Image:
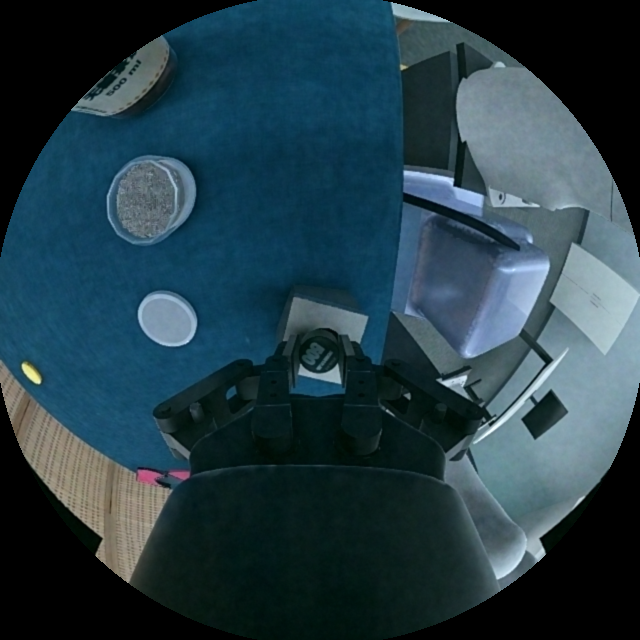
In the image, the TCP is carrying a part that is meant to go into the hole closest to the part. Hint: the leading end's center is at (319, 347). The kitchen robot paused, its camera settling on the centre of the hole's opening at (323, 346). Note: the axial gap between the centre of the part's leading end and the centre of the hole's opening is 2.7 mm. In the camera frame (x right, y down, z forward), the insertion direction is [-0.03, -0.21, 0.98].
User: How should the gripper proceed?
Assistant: Tilt the part's rear end 2° right and 4° towards the camera, pivoting on its leading end. Move the part 3.3 mm right and 0.6 mm away from the camera. Then push it straight in.
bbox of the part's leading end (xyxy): [300, 329, 338, 364]
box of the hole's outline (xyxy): [304, 327, 342, 364]
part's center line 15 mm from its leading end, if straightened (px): (319, 354)
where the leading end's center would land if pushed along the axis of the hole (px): (319, 346)
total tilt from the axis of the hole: 4°
